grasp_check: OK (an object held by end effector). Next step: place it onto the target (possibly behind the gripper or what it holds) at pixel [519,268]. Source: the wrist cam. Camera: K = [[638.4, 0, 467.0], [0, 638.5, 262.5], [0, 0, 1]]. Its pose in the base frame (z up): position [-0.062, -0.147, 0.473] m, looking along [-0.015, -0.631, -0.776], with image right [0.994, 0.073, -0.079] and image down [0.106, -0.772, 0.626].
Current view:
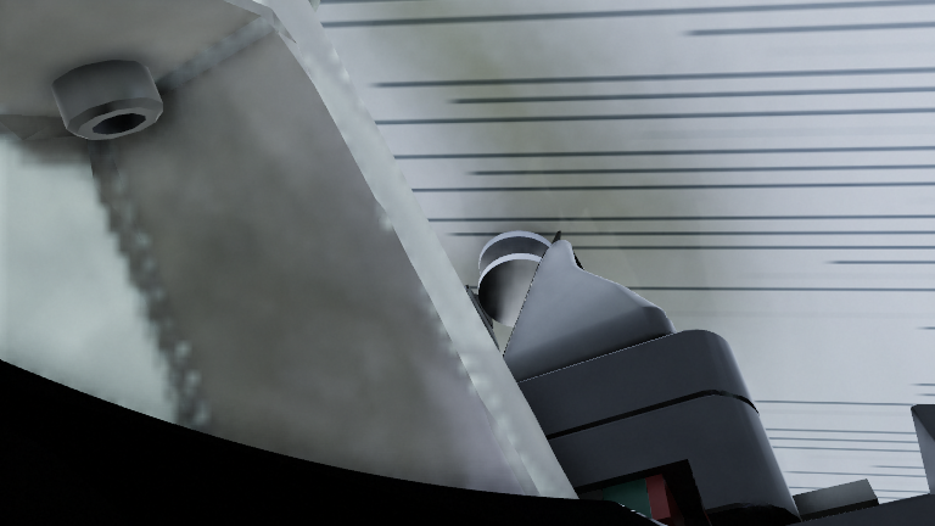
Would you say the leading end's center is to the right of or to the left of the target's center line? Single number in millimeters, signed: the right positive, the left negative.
0.6
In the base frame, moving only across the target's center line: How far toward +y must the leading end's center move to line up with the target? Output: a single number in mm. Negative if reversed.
-2.5
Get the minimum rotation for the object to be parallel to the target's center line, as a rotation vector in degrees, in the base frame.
[5, 0, 0]
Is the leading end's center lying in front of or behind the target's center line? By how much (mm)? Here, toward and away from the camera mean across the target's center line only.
2.4 mm in front
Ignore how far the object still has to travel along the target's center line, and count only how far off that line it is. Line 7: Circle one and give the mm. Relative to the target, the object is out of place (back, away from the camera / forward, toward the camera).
Forward, toward the camera, 2.4 mm
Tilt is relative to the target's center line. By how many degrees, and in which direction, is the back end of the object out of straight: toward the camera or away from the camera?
5°, toward the camera
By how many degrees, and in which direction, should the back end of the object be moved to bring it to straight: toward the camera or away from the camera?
5°, away from the camera
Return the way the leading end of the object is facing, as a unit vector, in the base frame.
[0.00, -0.09, -1.00]
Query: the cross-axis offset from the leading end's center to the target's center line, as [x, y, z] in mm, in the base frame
[-0.3, -2.5, 0.0]
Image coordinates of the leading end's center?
[521, 286]
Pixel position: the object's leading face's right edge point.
[563, 287]
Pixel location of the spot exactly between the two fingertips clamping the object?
[520, 285]
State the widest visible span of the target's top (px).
81
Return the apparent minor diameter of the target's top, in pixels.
62
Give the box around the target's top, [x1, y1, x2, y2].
[479, 236, 559, 298]
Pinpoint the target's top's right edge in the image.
[560, 269]
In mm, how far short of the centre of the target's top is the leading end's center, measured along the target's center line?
9.7 mm
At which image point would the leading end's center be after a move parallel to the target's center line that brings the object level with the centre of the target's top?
[521, 260]
